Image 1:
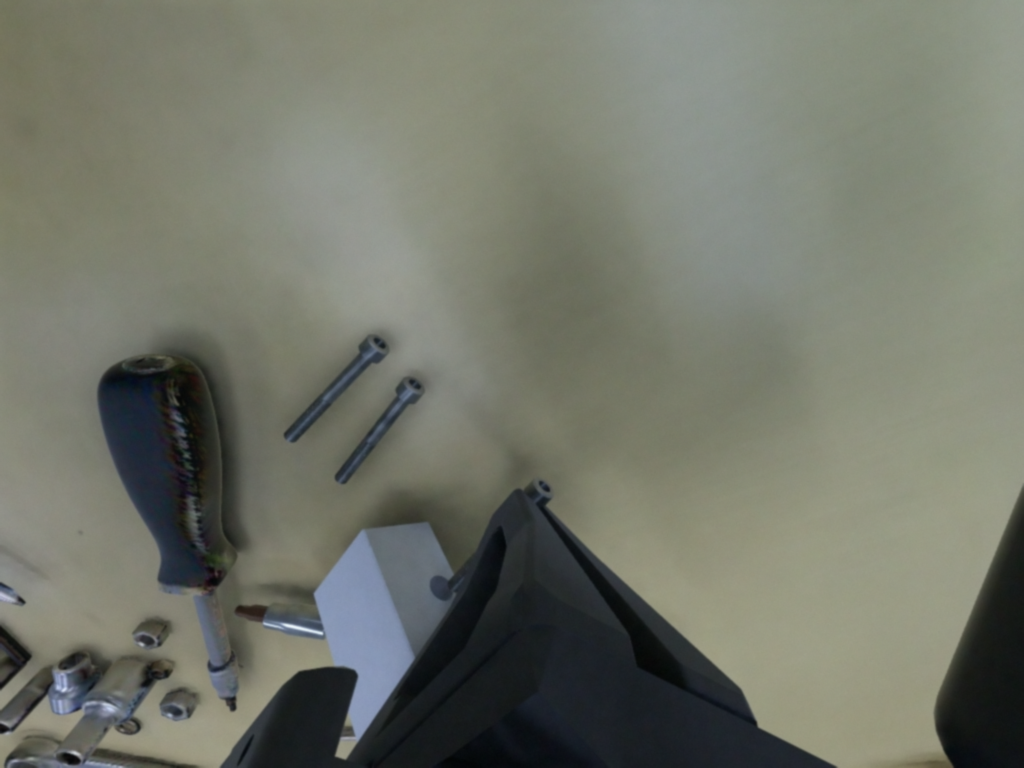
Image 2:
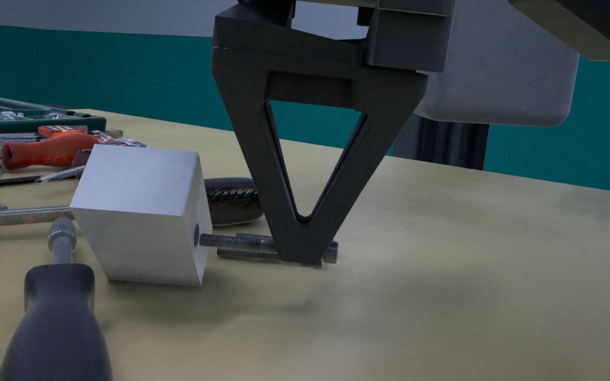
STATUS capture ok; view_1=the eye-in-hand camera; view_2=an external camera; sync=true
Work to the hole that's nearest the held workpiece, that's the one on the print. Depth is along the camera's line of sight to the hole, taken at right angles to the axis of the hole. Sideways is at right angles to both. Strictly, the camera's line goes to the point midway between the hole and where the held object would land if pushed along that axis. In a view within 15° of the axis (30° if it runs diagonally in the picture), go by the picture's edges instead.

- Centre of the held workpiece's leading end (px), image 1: (452, 586)
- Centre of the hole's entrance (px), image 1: (441, 587)
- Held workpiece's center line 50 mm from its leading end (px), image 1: (540, 490)
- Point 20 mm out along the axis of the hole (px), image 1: (473, 552)
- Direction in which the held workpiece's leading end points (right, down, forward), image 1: [-0.59, 0.74, 0.33]
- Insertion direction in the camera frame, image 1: [-0.59, 0.73, 0.34]
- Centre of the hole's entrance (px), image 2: (196, 235)
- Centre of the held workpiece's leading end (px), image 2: (200, 239)
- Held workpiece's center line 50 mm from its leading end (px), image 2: (332, 252)
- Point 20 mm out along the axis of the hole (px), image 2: (248, 239)
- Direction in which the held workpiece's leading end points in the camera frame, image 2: [-1.00, -0.10, 0.01]
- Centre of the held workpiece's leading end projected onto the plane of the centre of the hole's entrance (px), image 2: (194, 239)
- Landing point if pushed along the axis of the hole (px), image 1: (449, 590)
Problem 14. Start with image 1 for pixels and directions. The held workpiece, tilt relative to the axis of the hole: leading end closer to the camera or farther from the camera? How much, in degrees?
Closer, 1.0°
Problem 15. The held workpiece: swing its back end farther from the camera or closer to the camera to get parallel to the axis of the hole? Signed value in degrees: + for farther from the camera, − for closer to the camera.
-1.0
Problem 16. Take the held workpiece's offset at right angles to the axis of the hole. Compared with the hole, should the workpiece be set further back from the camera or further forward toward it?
Further forward
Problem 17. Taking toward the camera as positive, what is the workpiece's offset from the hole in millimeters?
-1.9 mm
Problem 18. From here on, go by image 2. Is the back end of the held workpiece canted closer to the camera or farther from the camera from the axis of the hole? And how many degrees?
Farther, 0.4°
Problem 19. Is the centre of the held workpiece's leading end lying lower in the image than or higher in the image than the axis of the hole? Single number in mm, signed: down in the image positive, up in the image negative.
+1.6
